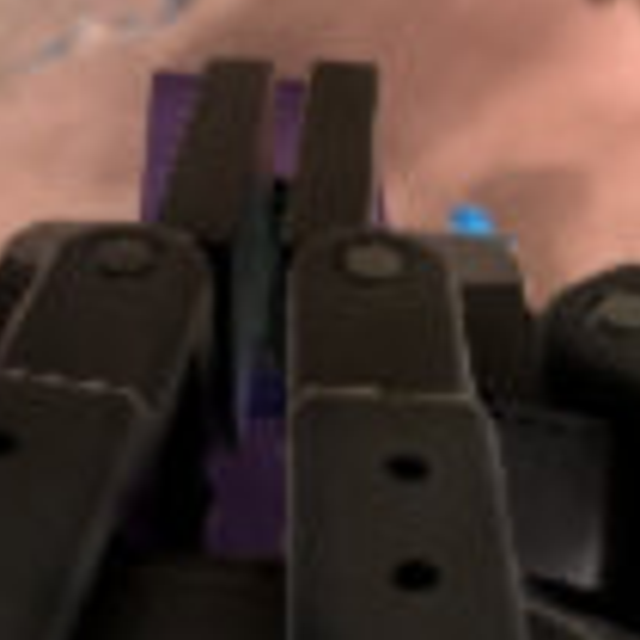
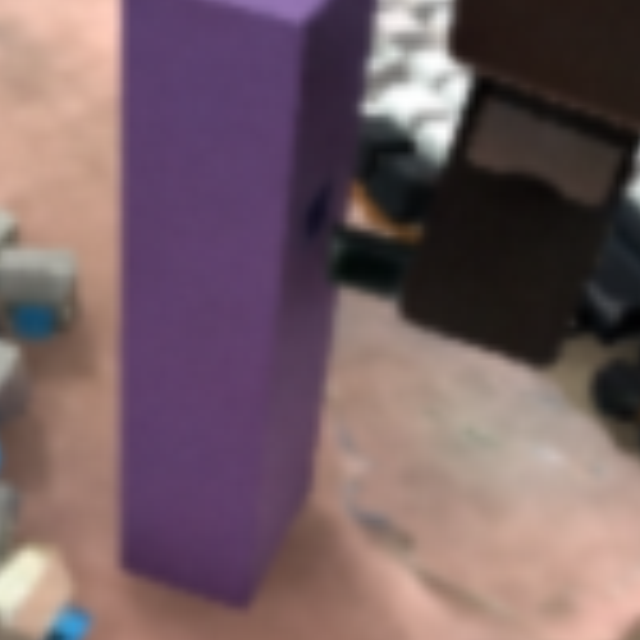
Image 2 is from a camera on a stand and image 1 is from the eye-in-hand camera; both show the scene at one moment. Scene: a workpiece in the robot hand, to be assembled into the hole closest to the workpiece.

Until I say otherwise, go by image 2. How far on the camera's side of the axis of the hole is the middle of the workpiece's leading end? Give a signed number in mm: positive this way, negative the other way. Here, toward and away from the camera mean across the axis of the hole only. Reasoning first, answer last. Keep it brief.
Image 2: leading end at (325, 245), hole at (317, 213)
Image 1: leading end at (288, 357), hole at (289, 396)
Let g be the gap along the axis, d the offset away from image 2's camera, and s the offset downward in image 2
s ≈ 3.8 mm
In image 2 it looks 2.1 mm out along the axis: 0.97 g + 0.23 d = 2.1
In image 1 it looks -0.4 mm across the axis (right is positive): -0.87 d + 0.48 s = -0.4
Solving: g = 1.6 mm, d = 2.6 mm
Answer: -2.6
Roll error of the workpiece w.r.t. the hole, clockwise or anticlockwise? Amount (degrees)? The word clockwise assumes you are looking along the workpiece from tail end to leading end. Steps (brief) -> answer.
Across its leading end, its midline runs from (320, 265) to (329, 226)
Matched to the hole, that would run from (322, 263) to (328, 227)
So it's rolled about 10° clockwise
Answer: clockwise, 10°
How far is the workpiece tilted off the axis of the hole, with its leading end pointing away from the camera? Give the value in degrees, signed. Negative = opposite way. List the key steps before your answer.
If it were straight, the workpiece would be seen about 77° from end-on
It's seen about 80° from end-on
Its tail end leans 80 - 77 = 3° further from the camera, so its leading end points nearer to the camera
Answer: -3
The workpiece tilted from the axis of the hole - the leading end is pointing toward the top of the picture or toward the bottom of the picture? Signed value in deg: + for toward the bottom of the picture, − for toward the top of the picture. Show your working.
Leading end at (325, 245)
10 mm back along its center line: (395, 268)
If it were straight, that would be at (395, 266)
The difference has a component of 2.0 px toward the bottom of the picture
At about 7.41 px/mm, that's 2.0 / 7.41 = 0.3 mm
Its tail end leans asin(0.3 / 10) = 2° that way, so its leading end points toward the top of the picture
Answer: -2
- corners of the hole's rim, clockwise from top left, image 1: (241, 371), (334, 375), (338, 421), (242, 417)
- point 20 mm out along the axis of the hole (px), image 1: (303, 242)
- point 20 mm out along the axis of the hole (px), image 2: (460, 256)
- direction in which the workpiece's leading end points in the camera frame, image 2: [-0.95, -0.31, 0.03]
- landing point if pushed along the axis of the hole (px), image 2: (314, 242)
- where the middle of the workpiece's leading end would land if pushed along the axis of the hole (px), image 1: (287, 368)
